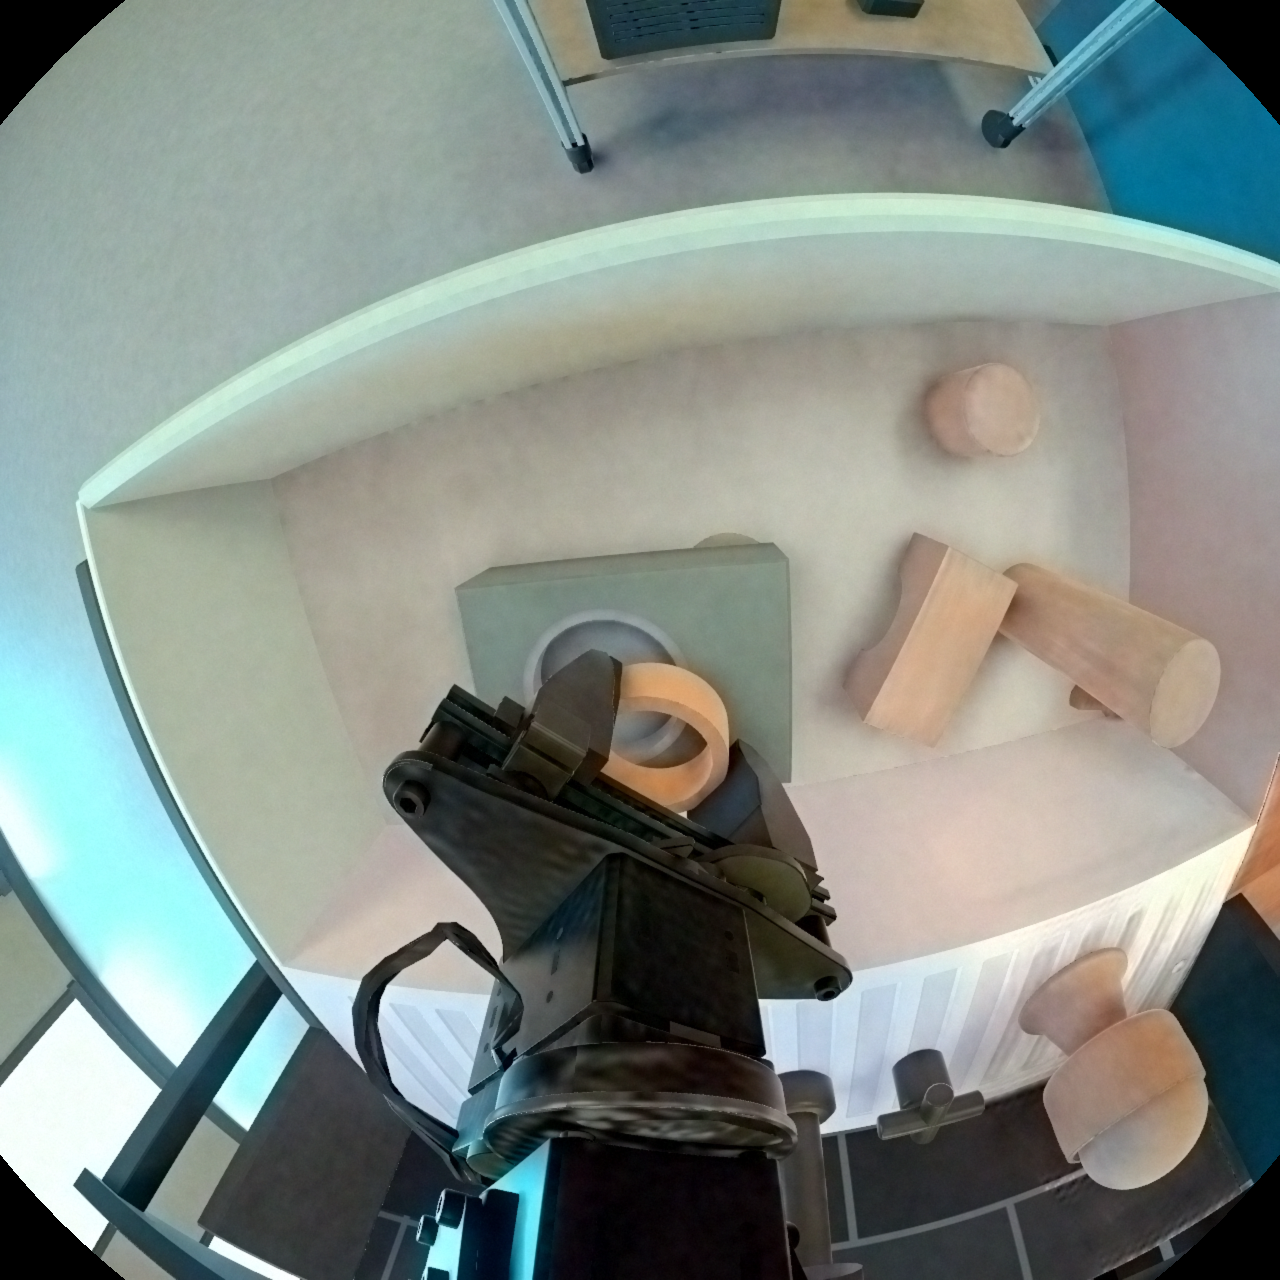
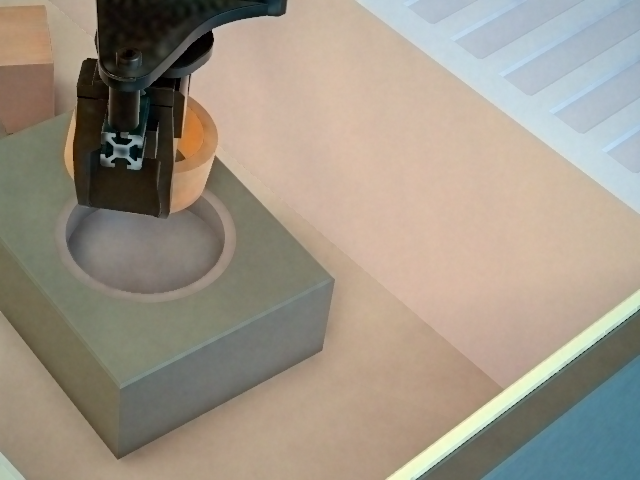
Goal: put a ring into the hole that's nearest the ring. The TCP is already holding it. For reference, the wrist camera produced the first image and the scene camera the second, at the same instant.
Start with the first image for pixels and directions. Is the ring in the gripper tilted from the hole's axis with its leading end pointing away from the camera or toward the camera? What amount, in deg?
Toward, 11 degrees
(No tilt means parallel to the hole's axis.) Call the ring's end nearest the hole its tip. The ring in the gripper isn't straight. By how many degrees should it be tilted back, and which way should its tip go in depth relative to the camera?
11°, tip away from the camera
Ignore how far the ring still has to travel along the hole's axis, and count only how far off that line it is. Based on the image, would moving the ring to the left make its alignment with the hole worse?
No
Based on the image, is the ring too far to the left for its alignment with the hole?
No
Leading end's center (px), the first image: (654, 725)
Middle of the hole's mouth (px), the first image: (606, 692)
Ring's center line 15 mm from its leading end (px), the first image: (649, 760)
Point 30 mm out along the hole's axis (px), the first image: (588, 740)
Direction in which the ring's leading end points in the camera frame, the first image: [0.11, -0.48, 0.87]
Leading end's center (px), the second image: (135, 165)
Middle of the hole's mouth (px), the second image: (145, 233)
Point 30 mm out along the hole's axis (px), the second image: (149, 157)
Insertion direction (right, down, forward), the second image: [-0.11, 0.68, 0.73]
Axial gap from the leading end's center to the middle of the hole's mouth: 12 mm
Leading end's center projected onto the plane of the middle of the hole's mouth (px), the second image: (134, 194)
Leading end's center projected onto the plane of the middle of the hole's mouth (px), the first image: (657, 707)
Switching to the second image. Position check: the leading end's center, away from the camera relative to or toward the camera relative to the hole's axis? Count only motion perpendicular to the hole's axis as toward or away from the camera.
Away
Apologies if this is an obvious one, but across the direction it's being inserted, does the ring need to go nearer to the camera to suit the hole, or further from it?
nearer
